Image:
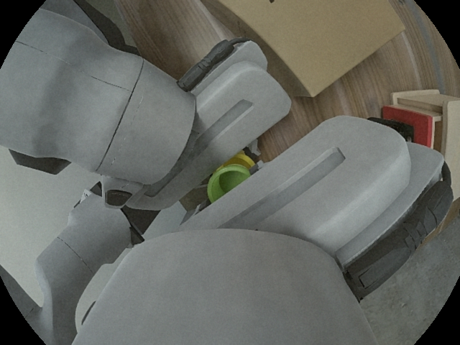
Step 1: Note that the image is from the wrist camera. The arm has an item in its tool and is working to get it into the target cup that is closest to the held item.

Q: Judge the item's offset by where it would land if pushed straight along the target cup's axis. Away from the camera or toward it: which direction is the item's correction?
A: Toward the camera.
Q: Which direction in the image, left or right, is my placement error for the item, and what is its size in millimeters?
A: Right, 2.3 mm
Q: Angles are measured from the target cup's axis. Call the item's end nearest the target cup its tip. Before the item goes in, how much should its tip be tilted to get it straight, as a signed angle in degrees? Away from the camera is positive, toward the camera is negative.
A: -11.1°
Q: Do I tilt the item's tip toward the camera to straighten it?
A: Yes.
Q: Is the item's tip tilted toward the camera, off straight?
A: No.
